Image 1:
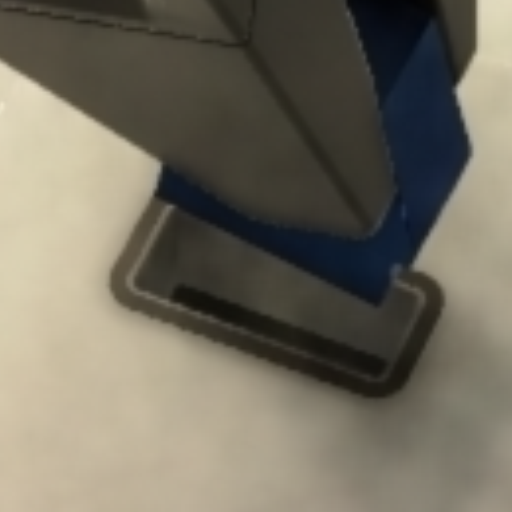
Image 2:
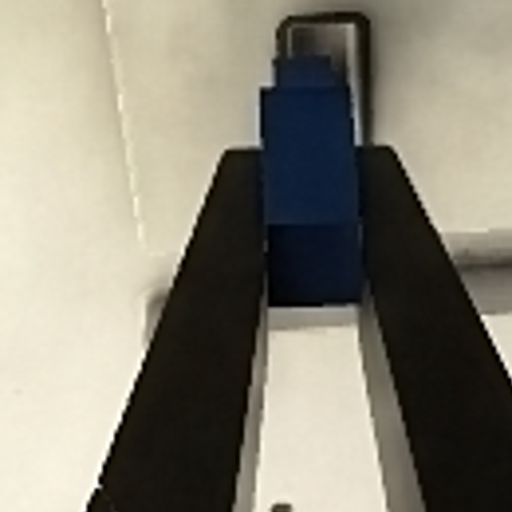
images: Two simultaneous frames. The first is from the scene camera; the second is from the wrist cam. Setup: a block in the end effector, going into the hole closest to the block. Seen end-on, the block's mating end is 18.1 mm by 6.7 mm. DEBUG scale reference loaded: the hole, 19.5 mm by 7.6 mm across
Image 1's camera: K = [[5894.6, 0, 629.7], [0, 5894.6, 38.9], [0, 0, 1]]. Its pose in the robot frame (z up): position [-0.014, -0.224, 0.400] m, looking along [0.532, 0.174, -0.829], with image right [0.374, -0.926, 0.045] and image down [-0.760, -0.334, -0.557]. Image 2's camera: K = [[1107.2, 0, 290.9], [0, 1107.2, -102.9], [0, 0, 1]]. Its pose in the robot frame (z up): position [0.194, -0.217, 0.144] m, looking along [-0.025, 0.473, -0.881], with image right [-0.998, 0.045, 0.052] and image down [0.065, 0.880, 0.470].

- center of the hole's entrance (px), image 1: [276, 290]
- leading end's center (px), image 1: [286, 216]
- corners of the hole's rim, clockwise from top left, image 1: [175, 204], [422, 295], [380, 378], [131, 285]
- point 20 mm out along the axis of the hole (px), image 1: [275, 139]
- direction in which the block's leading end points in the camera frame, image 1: [-0.20, 0.51, 0.84]
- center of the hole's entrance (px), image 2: [325, 92]
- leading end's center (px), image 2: [303, 126]
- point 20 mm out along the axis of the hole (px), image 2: [341, 211]
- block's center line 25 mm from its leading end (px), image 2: [312, 261]
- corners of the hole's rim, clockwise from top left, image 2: [291, 28], [355, 24], [358, 152], [298, 156]
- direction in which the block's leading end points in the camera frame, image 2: [-0.03, -0.32, 0.95]
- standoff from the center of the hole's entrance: 5.2 mm
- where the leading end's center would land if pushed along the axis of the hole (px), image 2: [301, 98]
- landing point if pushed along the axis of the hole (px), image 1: [286, 254]
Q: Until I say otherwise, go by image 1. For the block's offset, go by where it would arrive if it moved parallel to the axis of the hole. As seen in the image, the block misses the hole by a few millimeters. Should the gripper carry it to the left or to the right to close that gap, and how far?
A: To the left, 0.7 mm
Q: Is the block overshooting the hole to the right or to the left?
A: right
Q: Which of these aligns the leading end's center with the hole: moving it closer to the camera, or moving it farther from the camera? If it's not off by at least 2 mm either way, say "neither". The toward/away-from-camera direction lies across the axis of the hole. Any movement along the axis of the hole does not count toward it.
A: closer
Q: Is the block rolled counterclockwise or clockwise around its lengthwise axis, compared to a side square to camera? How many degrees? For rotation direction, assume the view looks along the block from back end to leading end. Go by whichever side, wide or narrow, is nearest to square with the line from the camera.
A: clockwise, 10.8°
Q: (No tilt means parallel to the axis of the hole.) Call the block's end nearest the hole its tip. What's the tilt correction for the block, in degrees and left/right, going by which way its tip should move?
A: 8.9° right
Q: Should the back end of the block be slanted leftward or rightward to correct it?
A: It should be slanted leftward.
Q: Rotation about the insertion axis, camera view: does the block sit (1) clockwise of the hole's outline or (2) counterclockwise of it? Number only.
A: 1
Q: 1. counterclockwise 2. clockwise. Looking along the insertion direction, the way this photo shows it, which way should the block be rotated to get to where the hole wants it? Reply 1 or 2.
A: 1
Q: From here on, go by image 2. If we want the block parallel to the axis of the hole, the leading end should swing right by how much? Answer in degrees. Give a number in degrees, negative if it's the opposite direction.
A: -0.6
